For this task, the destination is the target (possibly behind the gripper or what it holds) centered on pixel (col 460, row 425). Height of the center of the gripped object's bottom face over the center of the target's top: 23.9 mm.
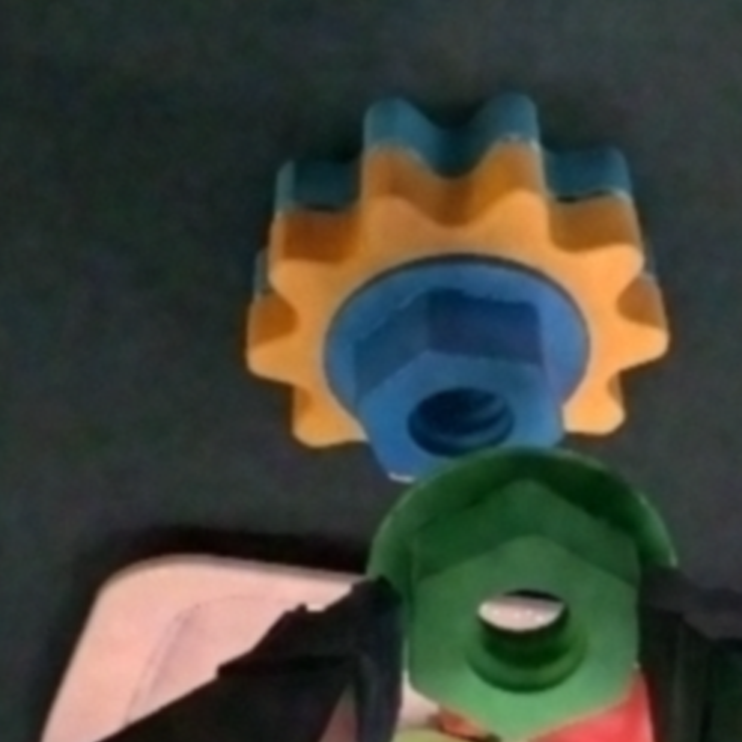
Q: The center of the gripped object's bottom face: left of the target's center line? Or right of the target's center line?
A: Right
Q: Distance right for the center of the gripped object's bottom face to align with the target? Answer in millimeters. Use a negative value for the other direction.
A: -5.6
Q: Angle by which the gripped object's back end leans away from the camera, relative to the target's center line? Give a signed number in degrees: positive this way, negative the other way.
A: -23.3
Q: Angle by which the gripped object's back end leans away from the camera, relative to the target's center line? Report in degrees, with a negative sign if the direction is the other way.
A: -23.3
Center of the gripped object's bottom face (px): [520, 579]
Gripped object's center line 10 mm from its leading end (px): [523, 629]
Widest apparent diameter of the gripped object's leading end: 306 px
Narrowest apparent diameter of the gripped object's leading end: 258 px
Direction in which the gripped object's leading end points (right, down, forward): [0.03, -0.49, 0.87]
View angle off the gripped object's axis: 32.2 deg
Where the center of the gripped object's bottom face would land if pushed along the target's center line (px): [506, 419]
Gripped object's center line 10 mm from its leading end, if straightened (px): [526, 655]
